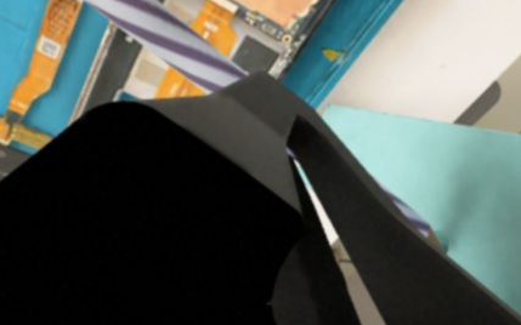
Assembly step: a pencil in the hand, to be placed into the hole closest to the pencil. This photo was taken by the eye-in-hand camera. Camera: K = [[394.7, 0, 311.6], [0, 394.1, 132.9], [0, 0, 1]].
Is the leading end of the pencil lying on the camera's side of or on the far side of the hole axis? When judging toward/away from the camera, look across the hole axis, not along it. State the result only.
Camera's side

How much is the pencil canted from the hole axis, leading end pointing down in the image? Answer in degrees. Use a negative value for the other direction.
11.6

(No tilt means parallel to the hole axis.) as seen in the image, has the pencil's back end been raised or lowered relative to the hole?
it's been raised.

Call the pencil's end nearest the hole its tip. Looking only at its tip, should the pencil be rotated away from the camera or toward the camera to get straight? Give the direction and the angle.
Toward the camera, 1.9°

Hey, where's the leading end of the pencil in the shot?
[438, 250]

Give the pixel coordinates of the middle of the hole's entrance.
[435, 246]

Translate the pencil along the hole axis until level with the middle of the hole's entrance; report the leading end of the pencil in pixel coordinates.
[446, 254]

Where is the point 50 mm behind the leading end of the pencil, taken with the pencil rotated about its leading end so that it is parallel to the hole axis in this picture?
[257, 175]

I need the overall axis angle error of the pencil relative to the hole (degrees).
11.8°
